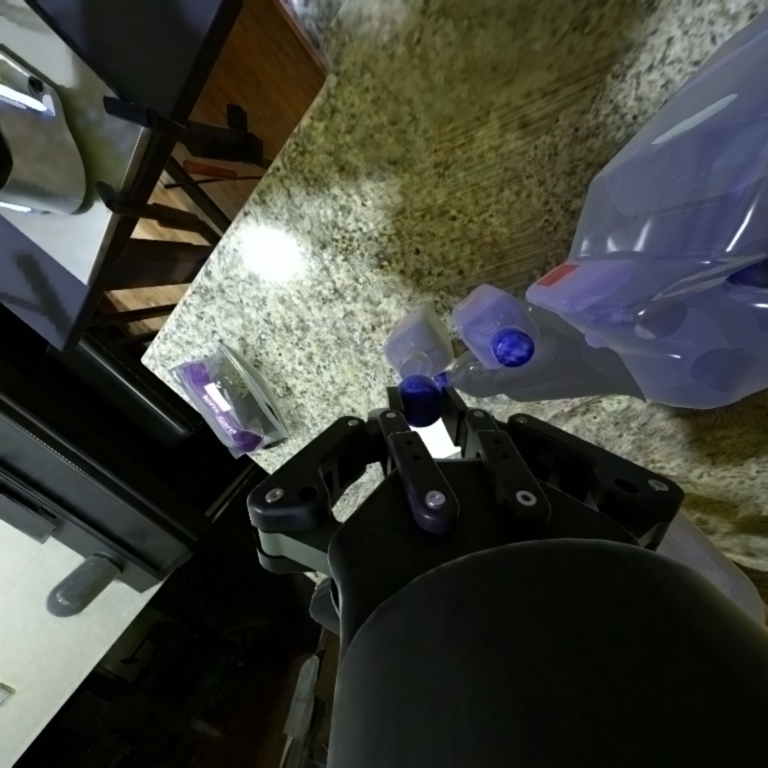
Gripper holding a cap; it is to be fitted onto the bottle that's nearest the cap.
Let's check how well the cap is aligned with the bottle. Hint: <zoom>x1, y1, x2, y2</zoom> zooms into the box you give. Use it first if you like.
<zoom>370, 310, 490, 430</zoom>
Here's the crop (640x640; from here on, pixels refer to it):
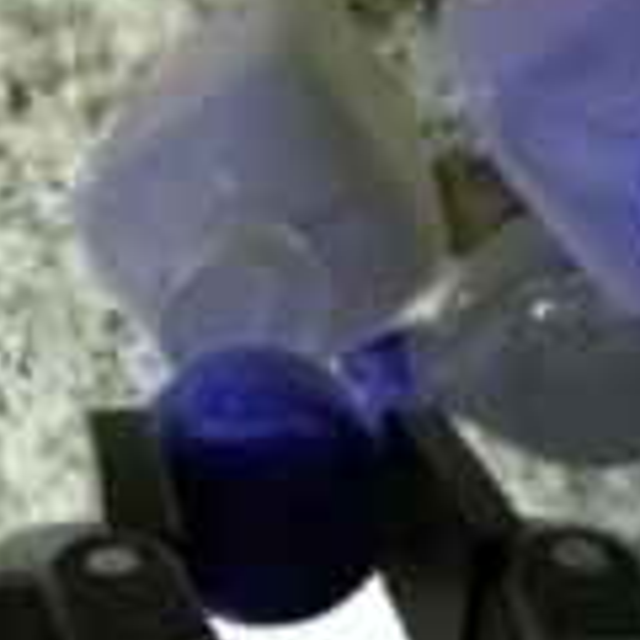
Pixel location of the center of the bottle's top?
(238, 335)
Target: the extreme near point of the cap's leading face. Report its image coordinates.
(263, 343)
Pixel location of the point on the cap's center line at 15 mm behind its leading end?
(269, 511)
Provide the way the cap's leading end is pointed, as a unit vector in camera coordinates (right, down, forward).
[-0.03, -0.39, 0.92]
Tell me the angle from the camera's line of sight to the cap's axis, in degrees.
27°
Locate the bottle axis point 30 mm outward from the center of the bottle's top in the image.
(227, 413)
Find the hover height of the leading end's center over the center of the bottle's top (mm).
57.9 mm
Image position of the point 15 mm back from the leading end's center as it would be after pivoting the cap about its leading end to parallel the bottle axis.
(244, 515)
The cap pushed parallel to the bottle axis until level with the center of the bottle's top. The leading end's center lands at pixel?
(266, 295)
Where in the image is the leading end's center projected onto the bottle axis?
(214, 505)
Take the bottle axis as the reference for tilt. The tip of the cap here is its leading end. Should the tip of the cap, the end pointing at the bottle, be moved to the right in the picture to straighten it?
Yes
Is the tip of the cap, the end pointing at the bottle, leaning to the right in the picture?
No
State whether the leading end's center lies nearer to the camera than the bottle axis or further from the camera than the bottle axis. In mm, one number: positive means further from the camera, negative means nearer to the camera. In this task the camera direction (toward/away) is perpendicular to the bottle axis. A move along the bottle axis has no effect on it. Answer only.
-7.8
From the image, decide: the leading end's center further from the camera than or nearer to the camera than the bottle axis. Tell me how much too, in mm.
Nearer, 7.8 mm
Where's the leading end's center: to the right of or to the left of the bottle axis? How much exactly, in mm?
Right, 3.9 mm
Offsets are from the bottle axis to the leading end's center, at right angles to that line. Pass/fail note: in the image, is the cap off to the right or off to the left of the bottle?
Off to the right
